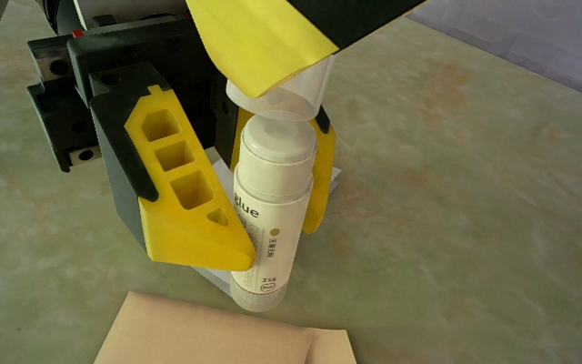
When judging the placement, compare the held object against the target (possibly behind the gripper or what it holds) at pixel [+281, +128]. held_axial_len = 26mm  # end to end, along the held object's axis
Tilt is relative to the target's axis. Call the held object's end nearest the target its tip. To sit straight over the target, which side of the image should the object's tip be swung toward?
Right
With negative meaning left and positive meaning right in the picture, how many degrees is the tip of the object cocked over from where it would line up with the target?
-7°
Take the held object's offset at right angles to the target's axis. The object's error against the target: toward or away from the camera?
Away
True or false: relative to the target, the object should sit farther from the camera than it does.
False
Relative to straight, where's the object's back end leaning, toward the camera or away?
It's leaning away from the camera.
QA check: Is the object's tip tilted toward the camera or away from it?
The tip is tilted 14° toward the camera.
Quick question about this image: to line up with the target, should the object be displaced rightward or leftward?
It should be displaced rightward.
